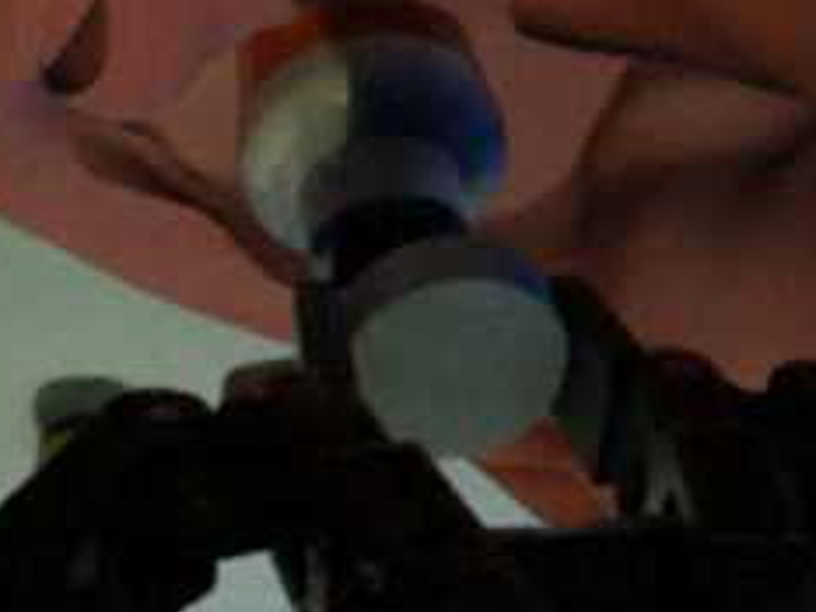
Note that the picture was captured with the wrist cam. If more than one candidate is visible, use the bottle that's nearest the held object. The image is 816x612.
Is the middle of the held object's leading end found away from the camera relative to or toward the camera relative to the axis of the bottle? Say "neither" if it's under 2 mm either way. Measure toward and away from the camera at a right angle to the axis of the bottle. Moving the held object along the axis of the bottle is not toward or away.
neither
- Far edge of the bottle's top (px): (400, 303)
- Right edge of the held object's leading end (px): (551, 306)
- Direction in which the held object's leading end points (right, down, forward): [0.01, -0.48, 0.88]
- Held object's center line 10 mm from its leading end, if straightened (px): (451, 379)
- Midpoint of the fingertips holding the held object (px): (436, 326)

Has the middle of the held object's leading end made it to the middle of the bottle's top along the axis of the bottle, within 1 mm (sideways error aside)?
No
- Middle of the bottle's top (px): (390, 253)
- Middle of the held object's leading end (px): (442, 332)
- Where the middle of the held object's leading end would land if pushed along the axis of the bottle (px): (423, 244)

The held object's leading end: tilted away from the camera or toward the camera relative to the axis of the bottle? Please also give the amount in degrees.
15 degrees away

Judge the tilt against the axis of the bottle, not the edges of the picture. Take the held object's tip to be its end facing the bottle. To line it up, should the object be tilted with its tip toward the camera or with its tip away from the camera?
Tilt it 15° with its tip toward the camera.
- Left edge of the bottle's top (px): (309, 269)
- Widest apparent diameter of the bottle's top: 165 px
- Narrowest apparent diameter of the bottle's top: 108 px

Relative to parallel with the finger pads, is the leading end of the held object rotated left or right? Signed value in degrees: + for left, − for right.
0
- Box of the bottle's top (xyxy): [308, 194, 471, 304]
